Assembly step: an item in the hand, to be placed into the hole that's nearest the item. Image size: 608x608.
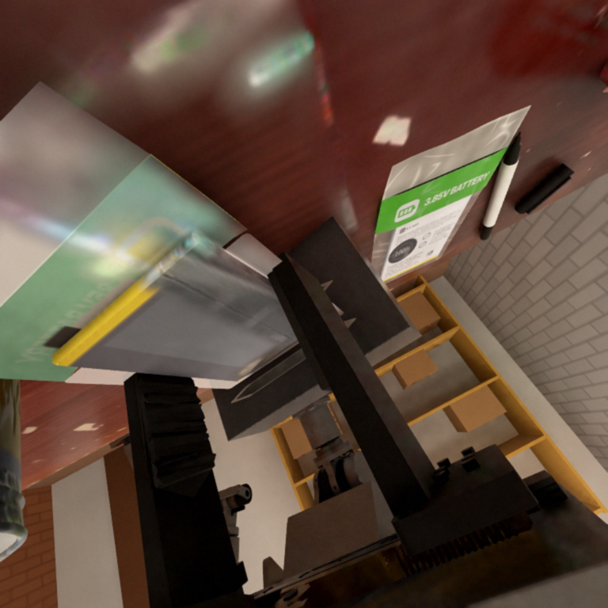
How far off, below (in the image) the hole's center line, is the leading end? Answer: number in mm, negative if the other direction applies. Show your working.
Leading end at (285, 353), hole at (288, 363)
Gap along the axis ≈ 5.4 mm
Pushed straight in, it lands at (290, 353)
Its miss has a component of 10.4 px toward the top of the picture
Scale that way ≈ 1.77 px/mm
Offset = 10.4 / 1.77 = 5.9 mm
So: -5.9
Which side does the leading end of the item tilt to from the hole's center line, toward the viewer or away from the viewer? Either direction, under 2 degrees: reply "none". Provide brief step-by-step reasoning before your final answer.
If it were straight, the item would be seen about 33° from end-on
It's seen about 33° from end-on
Its tail end leans 33 - 33 = 0°
So: none
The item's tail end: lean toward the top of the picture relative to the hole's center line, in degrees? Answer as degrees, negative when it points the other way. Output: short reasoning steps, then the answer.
Leading end at (285, 353)
50 mm back along its center line: (222, 335)
If it were straight, that would be at (220, 345)
The difference has a component of 10.0 px toward the top of the picture
At about 2.42 px/mm, that's 10.0 / 2.42 = 4.1 mm
Its tail end leans asin(4.1 / 50) = 5° that way, so its leading end points toward the bottom of the picture
So: 5
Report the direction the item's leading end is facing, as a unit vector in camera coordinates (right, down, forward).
[0.47, 0.28, 0.83]
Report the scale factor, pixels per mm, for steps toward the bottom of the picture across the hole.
1.8
